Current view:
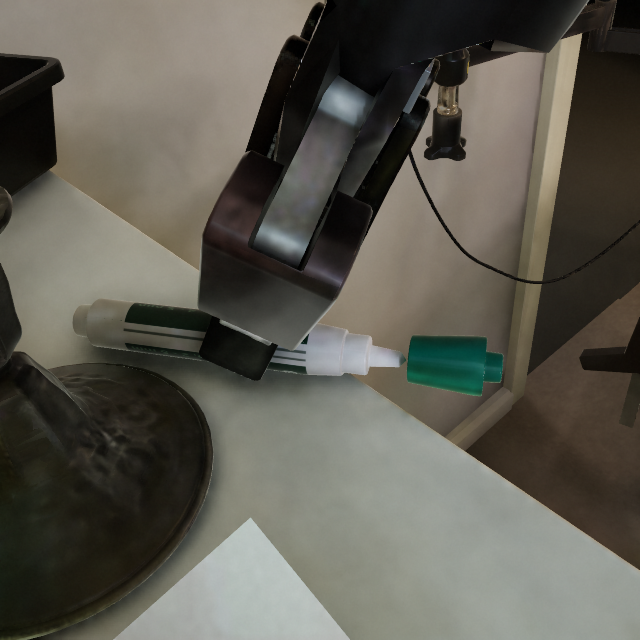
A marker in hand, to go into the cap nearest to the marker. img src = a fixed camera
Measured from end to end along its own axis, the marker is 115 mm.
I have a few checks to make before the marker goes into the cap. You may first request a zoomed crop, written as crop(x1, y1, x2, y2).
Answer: crop(320, 300, 430, 410)
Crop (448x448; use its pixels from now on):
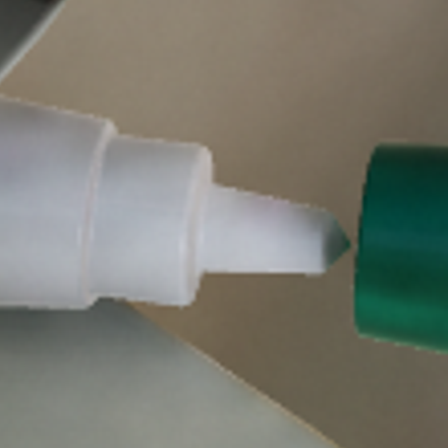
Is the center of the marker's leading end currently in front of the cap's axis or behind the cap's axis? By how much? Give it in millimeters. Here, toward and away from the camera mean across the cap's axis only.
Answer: Unclear from this view: somewhere between 6 mm in front and 10 mm behind. I'd look again from closer, or from another side.
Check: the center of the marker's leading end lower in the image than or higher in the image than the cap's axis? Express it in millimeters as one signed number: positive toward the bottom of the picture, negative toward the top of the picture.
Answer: 1
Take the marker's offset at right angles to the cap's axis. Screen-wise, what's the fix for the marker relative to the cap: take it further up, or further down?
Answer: Take it further up on the screen.
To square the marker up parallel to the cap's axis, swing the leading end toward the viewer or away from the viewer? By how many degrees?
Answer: 1° toward
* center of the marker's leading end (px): (352, 245)
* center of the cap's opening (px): (365, 238)
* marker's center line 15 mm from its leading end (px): (163, 221)
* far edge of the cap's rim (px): (372, 239)
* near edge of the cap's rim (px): (358, 237)
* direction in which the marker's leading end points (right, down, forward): [0.97, 0.11, -0.20]
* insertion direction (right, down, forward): [0.97, 0.09, -0.22]
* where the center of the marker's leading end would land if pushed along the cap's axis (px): (367, 247)
